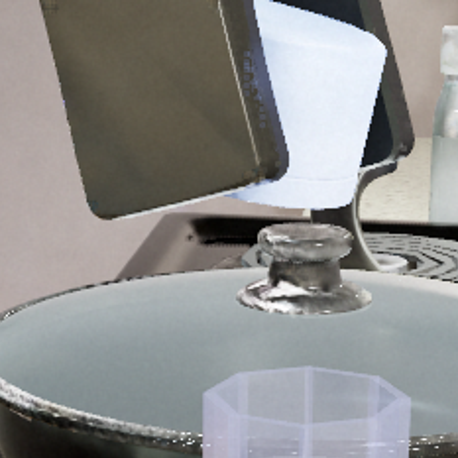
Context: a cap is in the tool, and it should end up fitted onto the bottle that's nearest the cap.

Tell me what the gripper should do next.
Swing the cap's back end 12 deg to the left and 2 deg away from the viewer, pivoting on its bottom. Move the cap 10 mm to the right and 3 mm toward the viewer. Then guide it straight on.
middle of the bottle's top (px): [306, 395]
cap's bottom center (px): [227, 168]
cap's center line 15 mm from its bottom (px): [256, 43]
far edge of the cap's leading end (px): [231, 144]
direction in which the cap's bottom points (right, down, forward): [-0.24, 0.93, 0.30]
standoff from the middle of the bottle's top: 27 mm
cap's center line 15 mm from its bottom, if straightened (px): [228, 38]
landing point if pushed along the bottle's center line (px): [225, 387]
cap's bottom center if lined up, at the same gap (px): [311, 174]
